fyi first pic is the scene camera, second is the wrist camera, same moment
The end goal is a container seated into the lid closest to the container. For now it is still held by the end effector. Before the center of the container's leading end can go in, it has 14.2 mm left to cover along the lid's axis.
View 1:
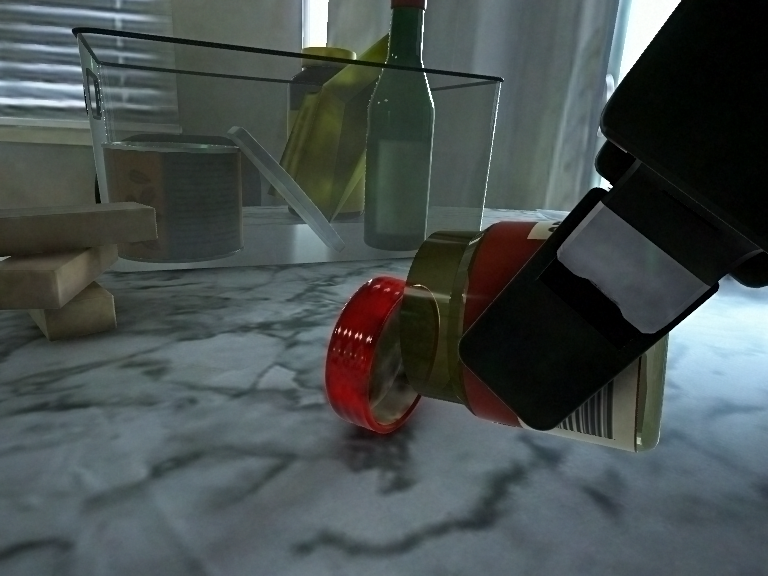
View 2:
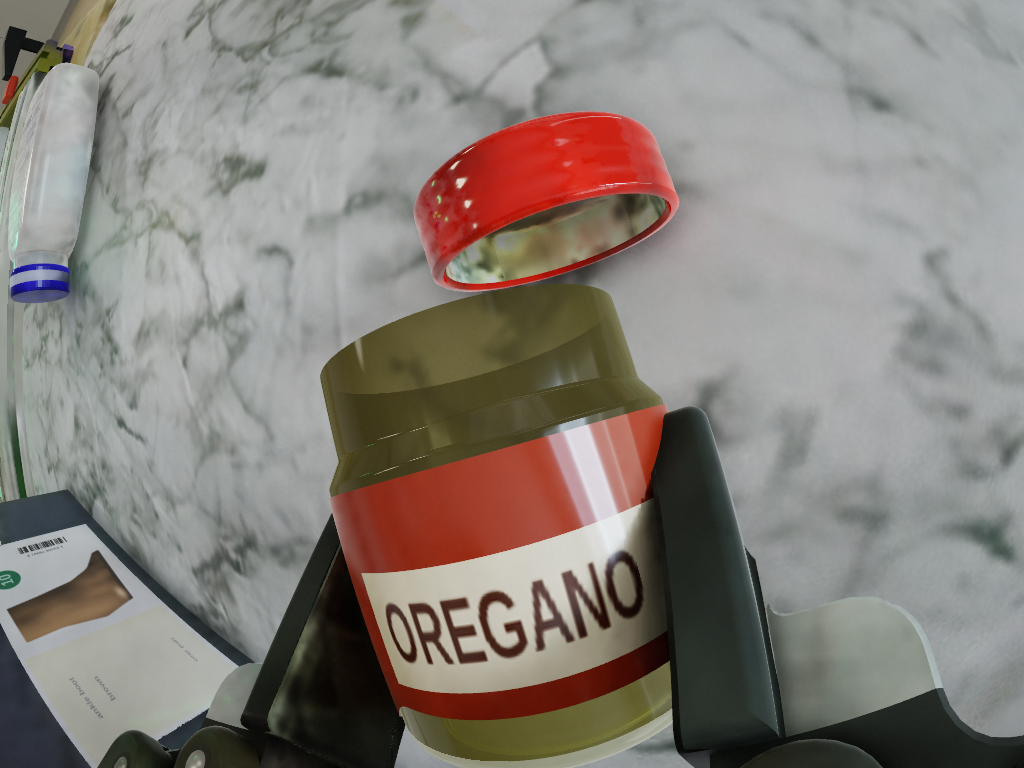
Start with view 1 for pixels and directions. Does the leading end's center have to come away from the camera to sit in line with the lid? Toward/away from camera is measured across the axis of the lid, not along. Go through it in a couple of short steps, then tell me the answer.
View 1: leading end at [439, 313], lid at [406, 359]
View 2: leading end at [468, 348], lid at [558, 246]
Let g be the gap along the axis, d the offset away from view 1's camera, and s the offset downward in view 1
s ≈ -13.8 mm
In view 1 it looks 4.4 mm out along the axis: 0.91 g + 0.42 d + 0.02 s = 4.4
In view 2 it looks -15.6 mm across the axis (right is positive): 0.97 d - 0.24 s = -15.6
Solving: g = 14.1 mm, d = -19.5 mm
Answer: Yes

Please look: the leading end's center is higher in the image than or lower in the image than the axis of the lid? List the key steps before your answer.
Leading end at [439, 313], lid at [406, 359]
Gap along the axis ≈ 14.2 mm
Pushed straight in, it lands at [389, 301]
Its miss has a component of 50.8 px up in the image
Scale that way ≈ 3.69 px/mm
Offset = 50.8 / 3.69 = 13.8 mm
Answer: Higher
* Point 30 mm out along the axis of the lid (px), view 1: [508, 389]
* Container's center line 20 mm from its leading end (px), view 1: [521, 322]
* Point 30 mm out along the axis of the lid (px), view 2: [613, 416]
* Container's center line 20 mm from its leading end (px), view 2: [509, 493]
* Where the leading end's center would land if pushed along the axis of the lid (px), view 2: [440, 251]
